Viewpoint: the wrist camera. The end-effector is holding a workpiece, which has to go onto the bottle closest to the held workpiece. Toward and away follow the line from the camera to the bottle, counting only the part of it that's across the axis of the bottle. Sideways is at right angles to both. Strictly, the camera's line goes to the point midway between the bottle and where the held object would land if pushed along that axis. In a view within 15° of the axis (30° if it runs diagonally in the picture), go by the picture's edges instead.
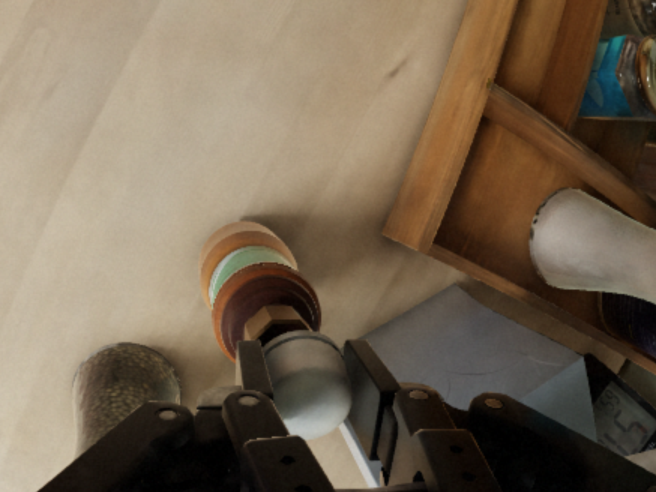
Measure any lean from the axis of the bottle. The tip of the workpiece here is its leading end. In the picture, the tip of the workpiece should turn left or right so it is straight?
left
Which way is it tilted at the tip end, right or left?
right
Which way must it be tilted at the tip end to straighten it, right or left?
left
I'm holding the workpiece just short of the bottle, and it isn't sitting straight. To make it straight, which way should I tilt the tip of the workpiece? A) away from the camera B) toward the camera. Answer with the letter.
A
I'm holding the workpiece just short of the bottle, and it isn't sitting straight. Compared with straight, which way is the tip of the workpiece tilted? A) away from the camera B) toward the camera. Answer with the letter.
B
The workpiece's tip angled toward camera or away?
toward
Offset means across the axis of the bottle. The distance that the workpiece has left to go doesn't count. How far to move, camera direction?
3.9 mm toward the camera.
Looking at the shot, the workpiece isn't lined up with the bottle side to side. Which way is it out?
Right
